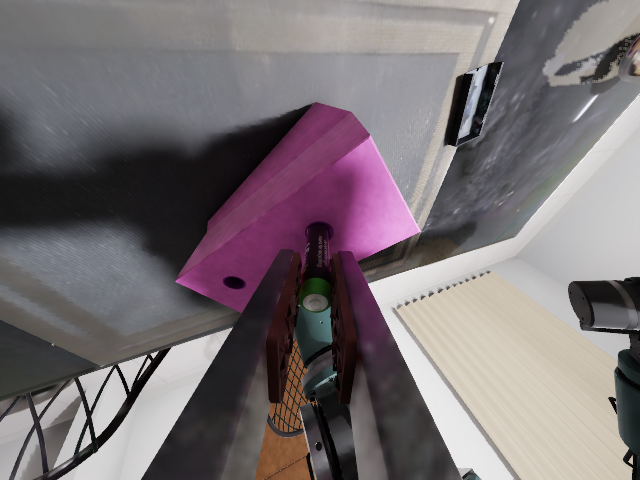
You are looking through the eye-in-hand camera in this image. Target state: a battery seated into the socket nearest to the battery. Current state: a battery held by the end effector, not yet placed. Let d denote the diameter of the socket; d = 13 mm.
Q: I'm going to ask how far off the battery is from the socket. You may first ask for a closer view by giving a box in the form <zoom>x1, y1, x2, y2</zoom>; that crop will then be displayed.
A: <zoom>270, 200, 390, 320</zoom>
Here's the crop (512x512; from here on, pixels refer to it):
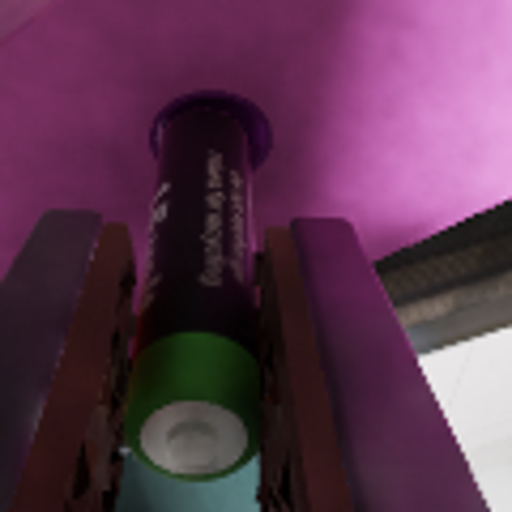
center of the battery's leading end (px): (203, 145)
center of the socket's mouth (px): (210, 140)
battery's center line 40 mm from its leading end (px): (194, 405)
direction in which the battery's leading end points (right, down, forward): [0.01, -0.51, 0.86]
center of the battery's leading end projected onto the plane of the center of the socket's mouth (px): (203, 129)

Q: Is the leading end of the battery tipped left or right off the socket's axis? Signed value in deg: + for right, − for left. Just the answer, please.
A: 1

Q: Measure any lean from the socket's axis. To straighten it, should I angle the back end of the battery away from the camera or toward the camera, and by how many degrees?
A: Away from the camera, 11 degrees

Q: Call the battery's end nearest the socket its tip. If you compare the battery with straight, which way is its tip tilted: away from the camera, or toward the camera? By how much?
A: Away from the camera, 11 degrees

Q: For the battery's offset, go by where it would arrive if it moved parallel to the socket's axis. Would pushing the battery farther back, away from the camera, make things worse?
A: No

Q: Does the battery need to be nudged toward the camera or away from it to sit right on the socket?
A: Away from it
